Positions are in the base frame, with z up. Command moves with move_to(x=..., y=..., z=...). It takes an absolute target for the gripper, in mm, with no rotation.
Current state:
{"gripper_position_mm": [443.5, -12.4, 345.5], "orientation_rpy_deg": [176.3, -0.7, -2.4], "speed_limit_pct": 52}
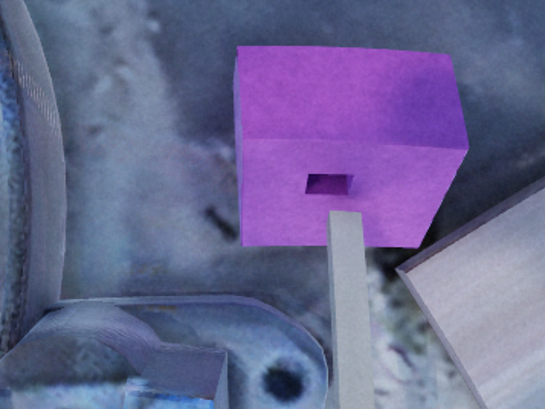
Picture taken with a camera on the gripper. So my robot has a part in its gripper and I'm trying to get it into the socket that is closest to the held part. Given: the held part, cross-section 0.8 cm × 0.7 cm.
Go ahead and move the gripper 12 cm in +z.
move_to(x=443.5, y=-12.4, z=465.5)
